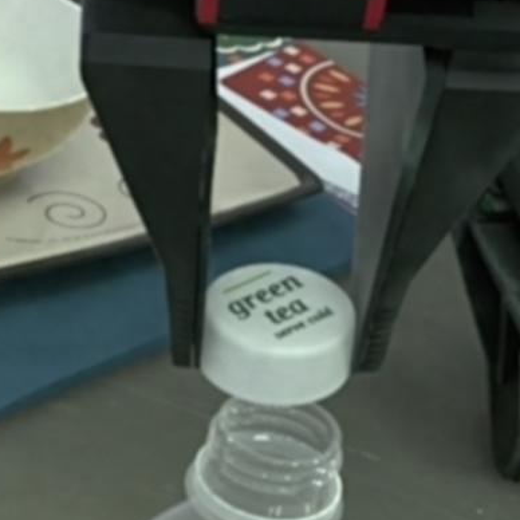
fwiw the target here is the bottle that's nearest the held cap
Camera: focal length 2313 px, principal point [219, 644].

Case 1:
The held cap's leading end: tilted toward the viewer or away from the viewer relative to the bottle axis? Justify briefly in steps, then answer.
If it were straight, the held cap would be seen about 57° from end-on
It's seen about 53° from end-on
Its top leans 57 - 53 = 4° toward the viewer, so its leading end points away from the viewer
Answer: away
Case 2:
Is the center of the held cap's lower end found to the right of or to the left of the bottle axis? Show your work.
Leading end at [273, 358], bottle at [280, 426]
Gap along the axis ≈ 12.2 mm
Pushed straight on, it lands at [261, 408]
Its miss has a component of 22.4 px to the left
Scale that way ≈ 5.04 px/mm
Offset = 22.4 / 5.04 = 4.4 mm
Answer: left
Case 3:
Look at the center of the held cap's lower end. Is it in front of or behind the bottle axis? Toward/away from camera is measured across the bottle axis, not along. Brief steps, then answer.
Leading end at [273, 358], bottle at [280, 426]
Gap along the axis ≈ 12.2 mm
Pushed straight on, it lands at [261, 408]
Its miss has a component of 12.7 px away from the viewer
Scale that way ≈ 2.85 px/mm
Offset = 12.7 / 2.85 = 4.5 mm
Answer: behind
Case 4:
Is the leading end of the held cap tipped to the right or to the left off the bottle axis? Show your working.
Leading end at [273, 358]
10 mm back along its center line: [278, 316]
If it were straight, that would be at [282, 315]
The difference has a component of 4.2 px to the left
At about 5.18 px/mm, that's 4.2 / 5.18 = 0.8 mm
Its top leans asin(0.8 / 10) = 5° that way, so its leading end points to the right
Answer: right
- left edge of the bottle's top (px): [218, 411]
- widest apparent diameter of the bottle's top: 125 px
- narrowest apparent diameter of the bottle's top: 70 px
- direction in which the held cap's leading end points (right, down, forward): [-0.09, 0.72, 0.69]
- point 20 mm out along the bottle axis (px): [300, 342]
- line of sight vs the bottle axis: 56°
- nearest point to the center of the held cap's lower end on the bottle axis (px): [292, 375]
